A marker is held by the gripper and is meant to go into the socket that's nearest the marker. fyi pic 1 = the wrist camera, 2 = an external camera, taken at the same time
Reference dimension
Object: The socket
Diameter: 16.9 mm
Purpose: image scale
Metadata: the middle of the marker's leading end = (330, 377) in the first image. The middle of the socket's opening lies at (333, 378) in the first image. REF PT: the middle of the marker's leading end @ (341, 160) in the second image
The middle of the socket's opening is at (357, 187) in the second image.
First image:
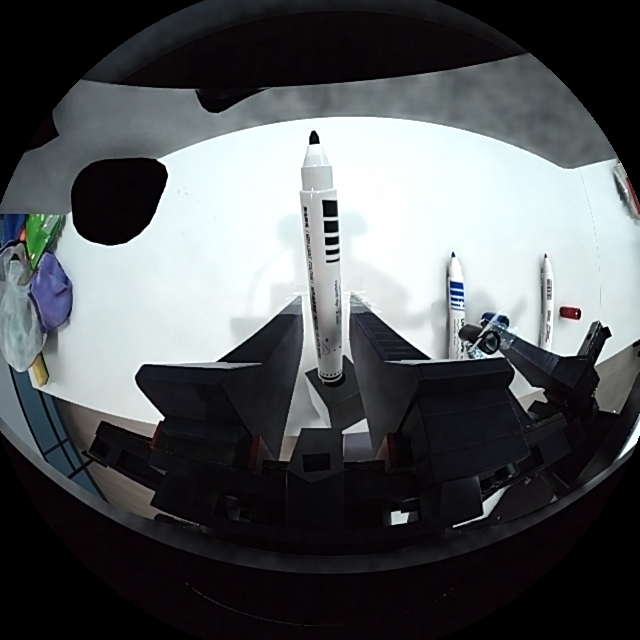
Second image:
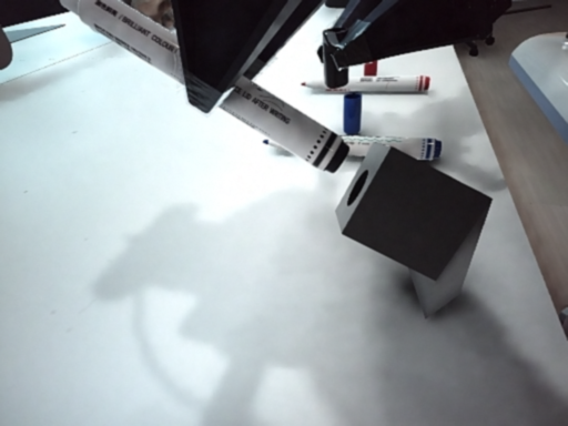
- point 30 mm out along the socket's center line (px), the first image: (329, 347)
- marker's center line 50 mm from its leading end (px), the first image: (326, 316)
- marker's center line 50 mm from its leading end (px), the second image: (232, 92)
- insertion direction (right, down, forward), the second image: [0.89, 0.45, 0.05]
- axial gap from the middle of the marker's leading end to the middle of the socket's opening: 0.0118 m
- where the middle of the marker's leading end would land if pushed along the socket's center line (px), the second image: (368, 174)
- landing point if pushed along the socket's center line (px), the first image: (332, 388)
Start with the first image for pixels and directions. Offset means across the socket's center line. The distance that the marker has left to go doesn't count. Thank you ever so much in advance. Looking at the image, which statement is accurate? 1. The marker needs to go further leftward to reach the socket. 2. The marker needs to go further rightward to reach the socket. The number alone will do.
2
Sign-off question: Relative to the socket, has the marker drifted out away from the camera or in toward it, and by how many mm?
In toward the camera, 8.7 mm
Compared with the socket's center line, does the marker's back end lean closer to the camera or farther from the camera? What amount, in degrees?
closer, 3.7°
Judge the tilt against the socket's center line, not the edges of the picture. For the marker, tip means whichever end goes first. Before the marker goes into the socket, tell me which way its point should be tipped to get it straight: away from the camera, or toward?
Toward
